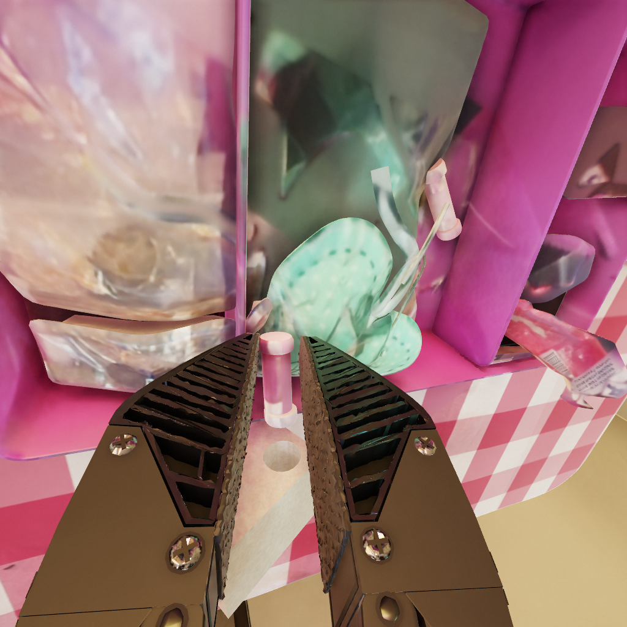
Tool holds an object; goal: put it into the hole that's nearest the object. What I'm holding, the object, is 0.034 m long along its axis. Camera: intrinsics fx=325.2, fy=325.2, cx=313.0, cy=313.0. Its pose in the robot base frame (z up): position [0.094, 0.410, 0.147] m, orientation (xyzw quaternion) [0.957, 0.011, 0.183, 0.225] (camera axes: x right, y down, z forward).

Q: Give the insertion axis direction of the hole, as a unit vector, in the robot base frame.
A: [0.09, -1.00, 0.00]

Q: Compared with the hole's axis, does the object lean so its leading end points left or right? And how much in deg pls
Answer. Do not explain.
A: Left, 1.3°

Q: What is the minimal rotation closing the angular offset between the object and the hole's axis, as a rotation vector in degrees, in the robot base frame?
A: [13, 1, 4]

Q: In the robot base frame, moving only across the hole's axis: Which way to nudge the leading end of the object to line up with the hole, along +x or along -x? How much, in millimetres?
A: -x, 0.1 mm

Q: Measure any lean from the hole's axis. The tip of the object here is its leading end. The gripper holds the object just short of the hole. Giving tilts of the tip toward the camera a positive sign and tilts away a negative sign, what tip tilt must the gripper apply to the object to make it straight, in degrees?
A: -13.6°

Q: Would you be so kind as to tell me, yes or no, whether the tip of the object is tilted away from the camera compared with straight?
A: No

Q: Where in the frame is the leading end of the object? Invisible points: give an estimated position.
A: (281,419)

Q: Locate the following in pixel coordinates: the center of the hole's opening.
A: (282,455)

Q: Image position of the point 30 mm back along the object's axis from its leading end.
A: (280,346)

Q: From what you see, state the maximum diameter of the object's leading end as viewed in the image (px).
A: 33 px

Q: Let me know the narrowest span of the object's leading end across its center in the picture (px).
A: 18 px

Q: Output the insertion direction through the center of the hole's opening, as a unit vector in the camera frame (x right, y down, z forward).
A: [-0.02, 0.89, 0.46]

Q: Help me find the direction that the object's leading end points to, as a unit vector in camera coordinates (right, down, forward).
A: [-0.02, 0.97, 0.23]

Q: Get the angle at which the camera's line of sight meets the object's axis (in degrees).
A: 58.5°

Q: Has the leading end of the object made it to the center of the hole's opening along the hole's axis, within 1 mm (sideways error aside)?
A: No

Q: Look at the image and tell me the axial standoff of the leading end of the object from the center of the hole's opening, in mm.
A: 19.5 mm

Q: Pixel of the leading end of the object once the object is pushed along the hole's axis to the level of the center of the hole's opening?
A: (282,454)

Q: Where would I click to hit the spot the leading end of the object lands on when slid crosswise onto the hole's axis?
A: (280,420)
